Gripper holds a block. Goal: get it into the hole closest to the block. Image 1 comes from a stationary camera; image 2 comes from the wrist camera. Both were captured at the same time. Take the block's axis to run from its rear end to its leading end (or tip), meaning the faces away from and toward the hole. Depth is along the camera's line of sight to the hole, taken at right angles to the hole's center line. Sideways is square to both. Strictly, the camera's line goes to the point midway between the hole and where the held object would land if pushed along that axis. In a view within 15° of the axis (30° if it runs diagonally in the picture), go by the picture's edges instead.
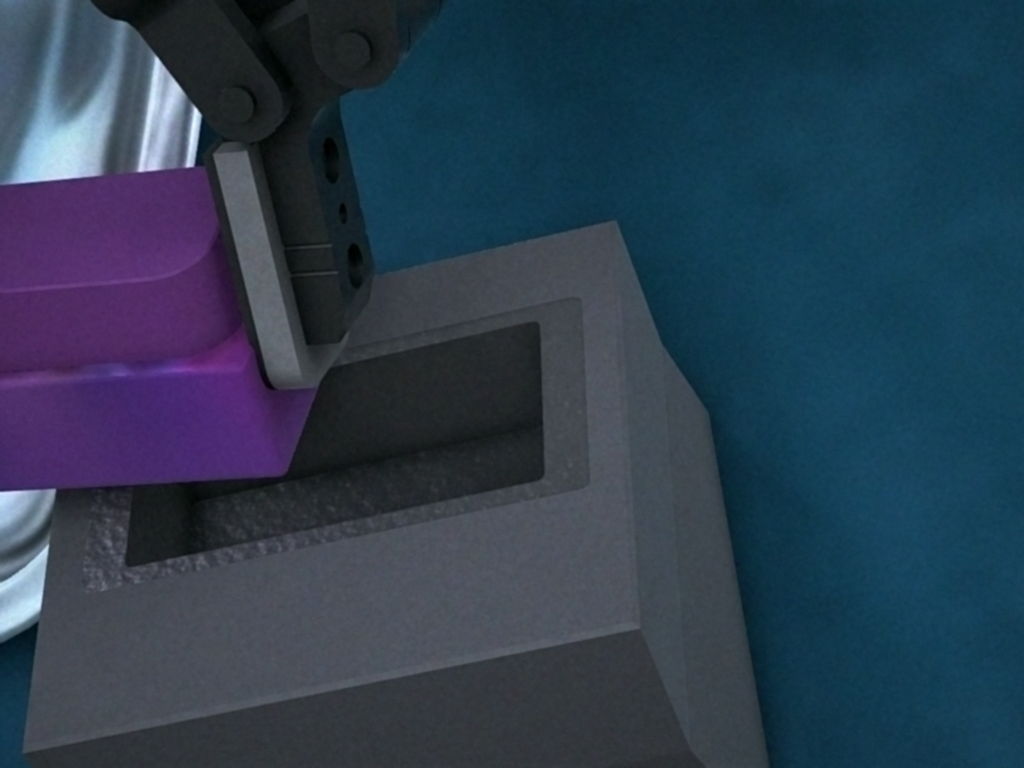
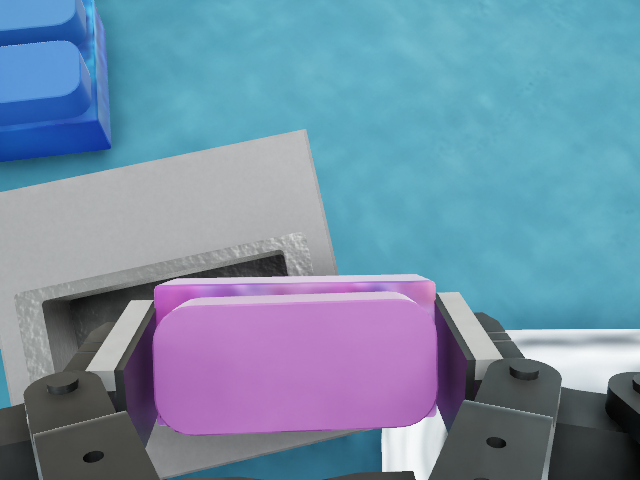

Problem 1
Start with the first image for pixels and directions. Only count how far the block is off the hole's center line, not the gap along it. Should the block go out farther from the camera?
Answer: No

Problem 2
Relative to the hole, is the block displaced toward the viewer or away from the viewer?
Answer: Away from the viewer

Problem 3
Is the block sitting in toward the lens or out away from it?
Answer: out

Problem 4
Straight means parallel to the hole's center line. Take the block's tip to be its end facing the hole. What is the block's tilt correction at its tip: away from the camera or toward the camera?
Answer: The tip needs 4° away from the camera.

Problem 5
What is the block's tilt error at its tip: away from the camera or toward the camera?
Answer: The tip is off by 4° toward the camera.

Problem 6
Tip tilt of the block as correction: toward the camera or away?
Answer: As correction, the tip should be tilted 4° away from the camera.

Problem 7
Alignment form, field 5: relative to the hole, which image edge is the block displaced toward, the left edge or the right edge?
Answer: Left edge

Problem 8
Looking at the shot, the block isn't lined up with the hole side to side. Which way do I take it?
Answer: Right

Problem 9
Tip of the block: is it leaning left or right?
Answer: Left.

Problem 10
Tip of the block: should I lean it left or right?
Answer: Right.

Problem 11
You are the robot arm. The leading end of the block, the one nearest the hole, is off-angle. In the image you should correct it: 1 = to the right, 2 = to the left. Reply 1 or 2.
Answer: 1

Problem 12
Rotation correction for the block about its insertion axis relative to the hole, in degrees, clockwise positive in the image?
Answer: -11

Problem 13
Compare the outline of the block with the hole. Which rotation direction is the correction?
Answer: Counterclockwise

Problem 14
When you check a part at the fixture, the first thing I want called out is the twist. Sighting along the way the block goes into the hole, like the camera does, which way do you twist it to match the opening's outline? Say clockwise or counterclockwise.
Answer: counterclockwise
